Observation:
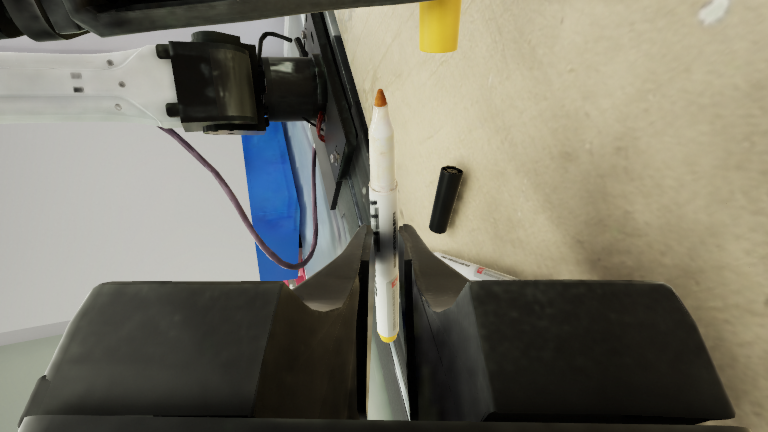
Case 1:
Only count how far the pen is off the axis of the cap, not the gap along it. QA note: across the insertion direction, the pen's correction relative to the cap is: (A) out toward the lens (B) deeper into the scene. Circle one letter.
B
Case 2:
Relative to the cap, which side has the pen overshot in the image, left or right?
Left
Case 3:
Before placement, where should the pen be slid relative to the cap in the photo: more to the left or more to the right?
It should be slid more to the right.
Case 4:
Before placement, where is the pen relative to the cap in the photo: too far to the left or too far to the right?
It's too far to the left.
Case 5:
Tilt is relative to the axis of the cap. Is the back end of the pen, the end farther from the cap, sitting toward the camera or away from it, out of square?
Away from it
